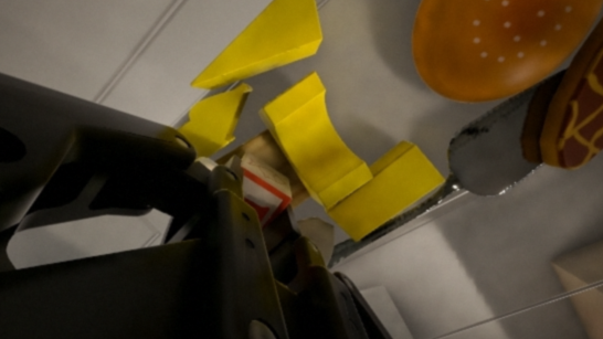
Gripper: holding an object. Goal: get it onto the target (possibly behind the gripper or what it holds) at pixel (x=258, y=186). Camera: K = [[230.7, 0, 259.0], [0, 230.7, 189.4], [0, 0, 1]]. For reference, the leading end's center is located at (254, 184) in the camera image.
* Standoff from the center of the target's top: 3.0 mm
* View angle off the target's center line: 21 degrees
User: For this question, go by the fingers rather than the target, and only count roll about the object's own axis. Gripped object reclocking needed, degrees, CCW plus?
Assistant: -10°
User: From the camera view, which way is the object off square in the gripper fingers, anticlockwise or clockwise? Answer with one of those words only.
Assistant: anticlockwise
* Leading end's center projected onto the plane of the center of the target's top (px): (255, 182)
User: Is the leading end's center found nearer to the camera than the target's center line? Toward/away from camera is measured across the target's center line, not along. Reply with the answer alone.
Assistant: Yes
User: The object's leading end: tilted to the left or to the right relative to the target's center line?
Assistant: Left
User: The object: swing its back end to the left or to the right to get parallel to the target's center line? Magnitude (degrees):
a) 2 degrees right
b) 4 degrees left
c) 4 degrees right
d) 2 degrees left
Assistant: b
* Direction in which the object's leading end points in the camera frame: [0.05, -0.36, 0.93]
